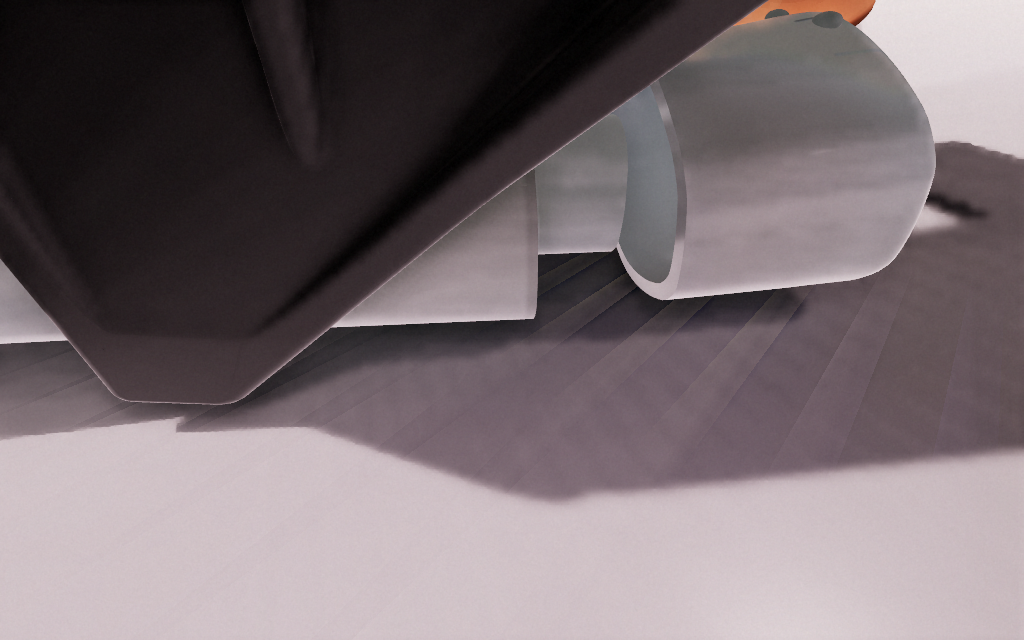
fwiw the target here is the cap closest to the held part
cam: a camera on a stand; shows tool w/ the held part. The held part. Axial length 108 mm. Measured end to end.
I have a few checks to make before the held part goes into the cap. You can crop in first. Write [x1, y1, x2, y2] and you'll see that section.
[330, 0, 850, 520]
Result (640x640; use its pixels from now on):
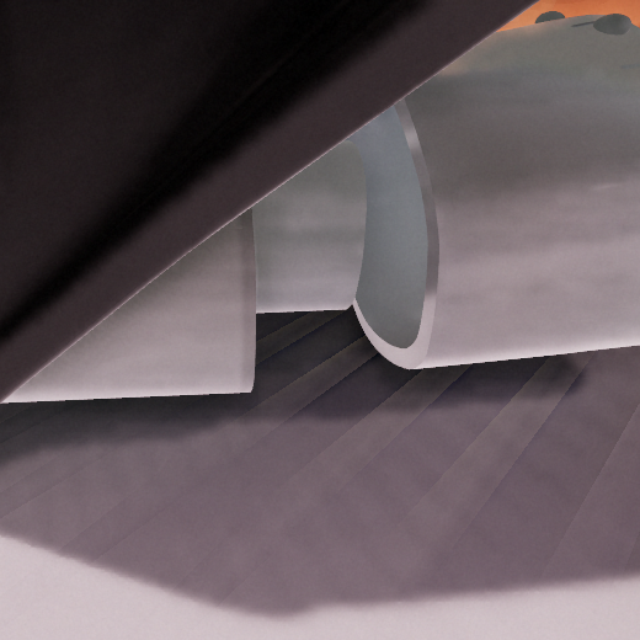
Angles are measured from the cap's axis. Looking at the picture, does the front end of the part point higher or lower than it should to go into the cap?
lower
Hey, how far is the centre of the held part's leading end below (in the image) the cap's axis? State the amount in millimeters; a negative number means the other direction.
2.1
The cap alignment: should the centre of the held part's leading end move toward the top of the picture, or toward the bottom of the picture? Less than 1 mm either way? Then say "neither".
up
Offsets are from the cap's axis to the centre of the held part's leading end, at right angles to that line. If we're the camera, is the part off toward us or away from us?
away from us
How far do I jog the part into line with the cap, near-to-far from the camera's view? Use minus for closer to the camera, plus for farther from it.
-1.3 mm
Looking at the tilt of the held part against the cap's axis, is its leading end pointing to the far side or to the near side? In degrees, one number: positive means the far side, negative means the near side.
4
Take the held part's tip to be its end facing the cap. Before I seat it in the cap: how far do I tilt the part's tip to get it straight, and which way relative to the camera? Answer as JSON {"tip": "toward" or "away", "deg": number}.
{"tip": "toward", "deg": 4}
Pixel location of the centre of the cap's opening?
(365, 206)
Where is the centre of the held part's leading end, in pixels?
(344, 228)
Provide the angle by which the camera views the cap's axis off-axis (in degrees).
76
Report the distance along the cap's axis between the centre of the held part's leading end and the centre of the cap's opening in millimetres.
2.2 mm
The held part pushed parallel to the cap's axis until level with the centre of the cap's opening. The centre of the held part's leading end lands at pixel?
(364, 226)
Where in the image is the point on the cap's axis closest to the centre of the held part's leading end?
(345, 208)
